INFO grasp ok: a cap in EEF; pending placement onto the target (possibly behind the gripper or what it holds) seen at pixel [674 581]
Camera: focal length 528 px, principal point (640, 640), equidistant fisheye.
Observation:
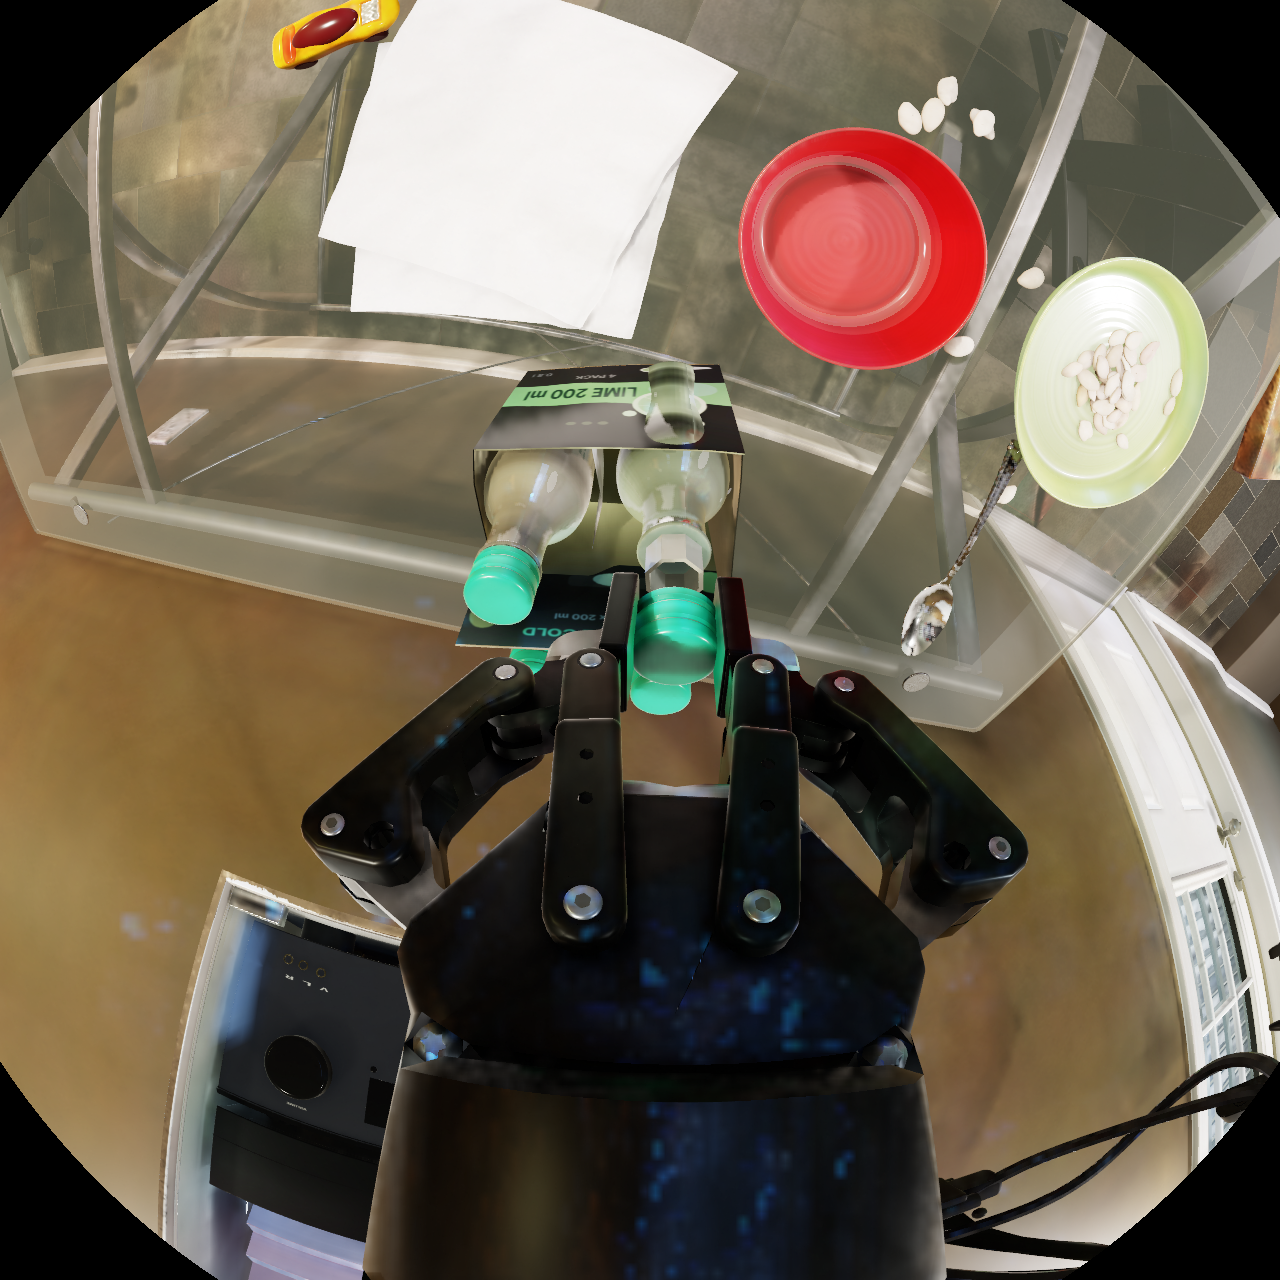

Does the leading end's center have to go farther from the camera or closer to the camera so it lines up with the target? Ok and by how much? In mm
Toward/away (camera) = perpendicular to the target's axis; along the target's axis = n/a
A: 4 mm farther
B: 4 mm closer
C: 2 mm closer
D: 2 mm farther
A
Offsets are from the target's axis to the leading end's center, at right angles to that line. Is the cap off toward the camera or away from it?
toward
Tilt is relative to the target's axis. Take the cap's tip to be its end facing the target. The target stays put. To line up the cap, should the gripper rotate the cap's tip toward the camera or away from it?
Rotate the tip 2° away from the camera.
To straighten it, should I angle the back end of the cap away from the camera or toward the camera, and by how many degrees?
Toward the camera, 2 degrees
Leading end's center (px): (674, 617)
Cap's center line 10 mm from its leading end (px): (674, 643)
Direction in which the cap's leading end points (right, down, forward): [0.05, -0.76, 0.65]
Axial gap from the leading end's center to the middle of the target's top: 21 mm
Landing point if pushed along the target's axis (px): (674, 571)
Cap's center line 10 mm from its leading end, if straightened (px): (674, 642)
